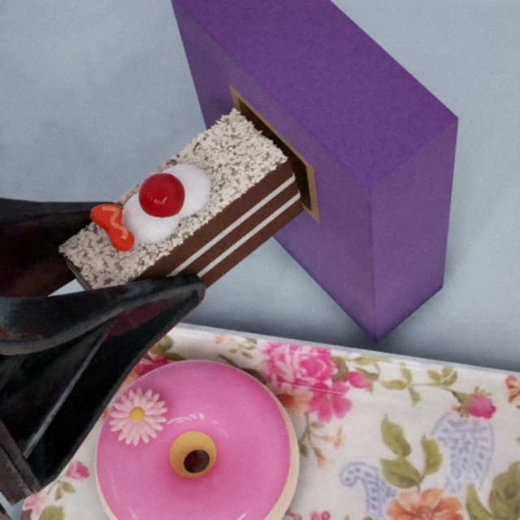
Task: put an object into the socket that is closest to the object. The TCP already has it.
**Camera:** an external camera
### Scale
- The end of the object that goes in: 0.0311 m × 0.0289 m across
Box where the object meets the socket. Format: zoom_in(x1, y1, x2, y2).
zoom_in(90, 50, 400, 360)
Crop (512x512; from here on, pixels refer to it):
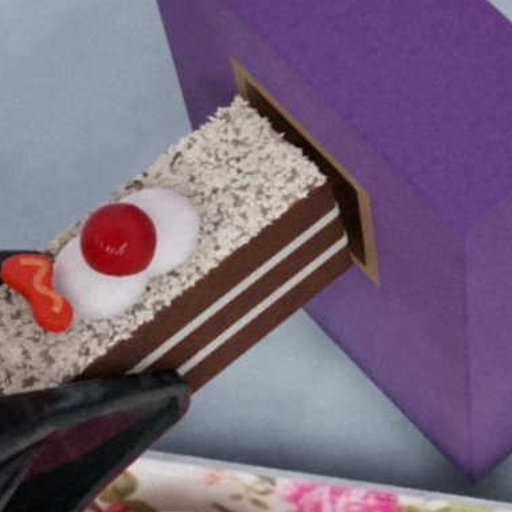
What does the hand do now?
Roll the object 9.9° clockwise, as seen from its rear end. Then slide it straight in.
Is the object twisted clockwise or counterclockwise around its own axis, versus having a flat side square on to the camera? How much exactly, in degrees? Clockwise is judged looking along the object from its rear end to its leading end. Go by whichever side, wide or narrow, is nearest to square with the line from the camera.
Counterclockwise, 34.6°
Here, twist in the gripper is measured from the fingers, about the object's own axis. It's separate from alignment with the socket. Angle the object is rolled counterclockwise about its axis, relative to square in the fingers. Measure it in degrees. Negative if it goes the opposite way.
+6.2
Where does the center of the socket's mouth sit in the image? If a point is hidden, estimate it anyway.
(306, 174)
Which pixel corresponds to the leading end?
(299, 177)
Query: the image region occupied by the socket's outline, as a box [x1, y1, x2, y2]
[243, 75, 367, 269]
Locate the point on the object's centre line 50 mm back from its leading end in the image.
(98, 334)
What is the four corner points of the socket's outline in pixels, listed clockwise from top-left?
(243, 75), (356, 188), (367, 269), (262, 162)
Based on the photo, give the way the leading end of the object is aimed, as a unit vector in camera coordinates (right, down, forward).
[0.77, -0.61, 0.20]
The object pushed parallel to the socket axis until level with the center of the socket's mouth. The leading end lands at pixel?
(305, 173)
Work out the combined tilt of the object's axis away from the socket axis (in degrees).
1.3°
